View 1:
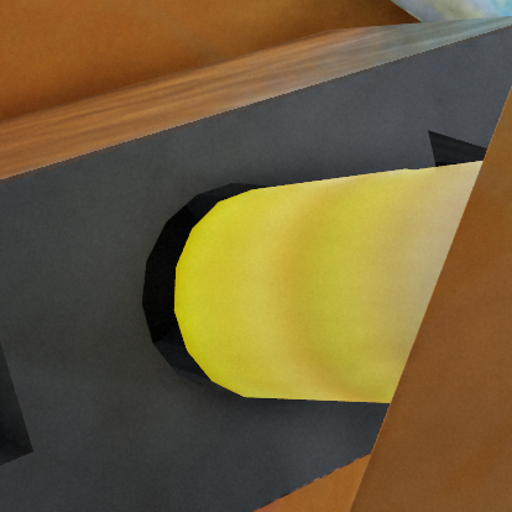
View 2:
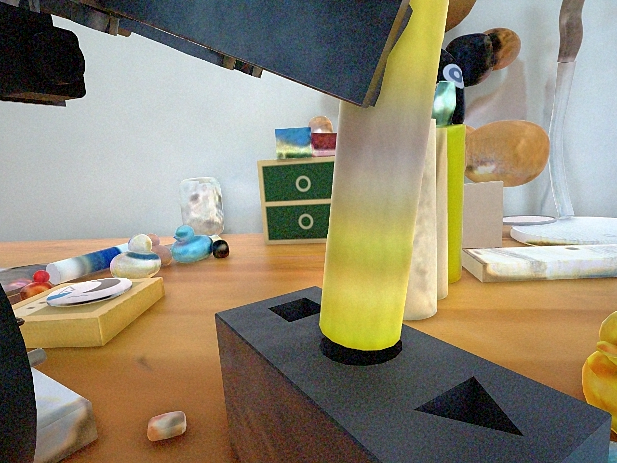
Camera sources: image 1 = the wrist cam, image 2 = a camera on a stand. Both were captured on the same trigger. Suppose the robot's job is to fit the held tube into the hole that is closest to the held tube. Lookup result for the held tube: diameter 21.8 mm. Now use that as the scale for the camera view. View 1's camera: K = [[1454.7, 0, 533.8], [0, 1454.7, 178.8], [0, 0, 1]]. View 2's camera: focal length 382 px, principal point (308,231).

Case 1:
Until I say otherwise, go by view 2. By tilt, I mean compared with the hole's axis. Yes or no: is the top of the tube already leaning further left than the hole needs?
no
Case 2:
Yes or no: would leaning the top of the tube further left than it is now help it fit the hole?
yes
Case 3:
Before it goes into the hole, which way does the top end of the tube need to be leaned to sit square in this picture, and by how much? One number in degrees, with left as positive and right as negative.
9°
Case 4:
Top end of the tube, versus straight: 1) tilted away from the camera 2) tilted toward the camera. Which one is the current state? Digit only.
2
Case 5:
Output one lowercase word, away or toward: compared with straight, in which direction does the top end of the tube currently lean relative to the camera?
toward
